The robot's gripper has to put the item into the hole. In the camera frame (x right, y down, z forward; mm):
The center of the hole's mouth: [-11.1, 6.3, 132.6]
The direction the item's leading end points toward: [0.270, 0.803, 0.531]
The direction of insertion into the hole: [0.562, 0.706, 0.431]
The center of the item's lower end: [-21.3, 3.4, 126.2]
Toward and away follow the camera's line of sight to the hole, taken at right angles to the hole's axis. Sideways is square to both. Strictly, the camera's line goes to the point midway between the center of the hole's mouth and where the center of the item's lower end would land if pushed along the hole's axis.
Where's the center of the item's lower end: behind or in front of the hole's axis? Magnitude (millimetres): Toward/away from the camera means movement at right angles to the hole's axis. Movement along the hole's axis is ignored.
1.2 mm in front
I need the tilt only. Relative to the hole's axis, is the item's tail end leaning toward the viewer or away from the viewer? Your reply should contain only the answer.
toward
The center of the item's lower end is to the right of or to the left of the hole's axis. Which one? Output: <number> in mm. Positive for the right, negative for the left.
-6.4
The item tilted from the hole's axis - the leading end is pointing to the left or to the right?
left
